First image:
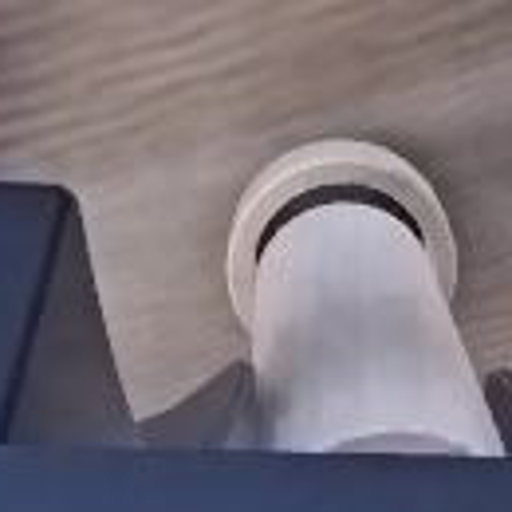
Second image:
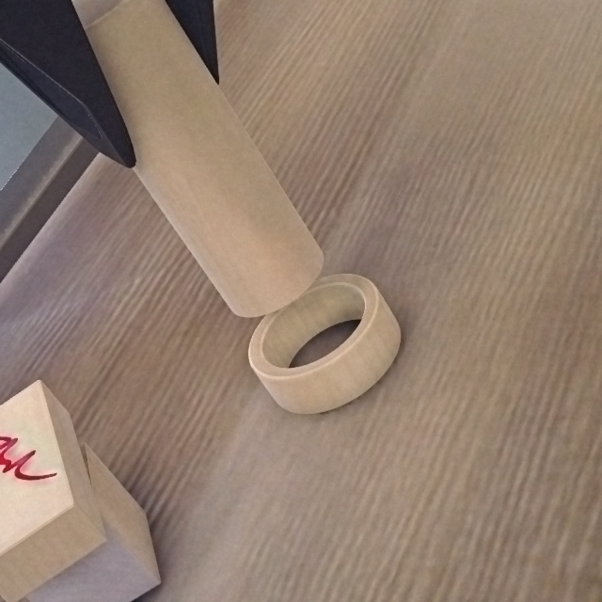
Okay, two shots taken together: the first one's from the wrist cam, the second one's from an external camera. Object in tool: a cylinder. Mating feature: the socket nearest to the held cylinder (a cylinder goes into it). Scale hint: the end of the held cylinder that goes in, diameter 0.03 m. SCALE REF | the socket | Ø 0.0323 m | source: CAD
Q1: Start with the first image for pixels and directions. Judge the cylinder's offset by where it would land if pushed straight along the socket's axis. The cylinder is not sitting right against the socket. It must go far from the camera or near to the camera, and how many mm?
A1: Far from the camera, by 2.5 mm.

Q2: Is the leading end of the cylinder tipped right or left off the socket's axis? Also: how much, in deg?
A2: 0.7° left

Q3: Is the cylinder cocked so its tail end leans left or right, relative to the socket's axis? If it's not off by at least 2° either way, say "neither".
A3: neither

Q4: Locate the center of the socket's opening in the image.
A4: [342, 272]

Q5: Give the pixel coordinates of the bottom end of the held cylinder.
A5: [345, 289]

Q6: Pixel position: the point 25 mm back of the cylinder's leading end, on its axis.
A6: [353, 340]

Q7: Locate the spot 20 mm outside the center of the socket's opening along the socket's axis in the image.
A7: [347, 309]

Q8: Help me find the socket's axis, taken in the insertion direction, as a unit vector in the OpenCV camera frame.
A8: [-0.12, -0.41, 0.90]

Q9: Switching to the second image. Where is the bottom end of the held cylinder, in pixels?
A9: [276, 279]

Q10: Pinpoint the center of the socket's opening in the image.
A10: [311, 323]

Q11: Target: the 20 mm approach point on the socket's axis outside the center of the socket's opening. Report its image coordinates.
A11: [277, 272]

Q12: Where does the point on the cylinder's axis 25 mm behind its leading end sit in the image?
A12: [230, 211]

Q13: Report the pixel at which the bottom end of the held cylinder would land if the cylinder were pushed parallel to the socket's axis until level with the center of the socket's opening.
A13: [304, 323]

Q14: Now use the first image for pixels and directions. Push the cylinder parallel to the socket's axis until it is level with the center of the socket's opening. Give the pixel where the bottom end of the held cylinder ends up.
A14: [341, 258]
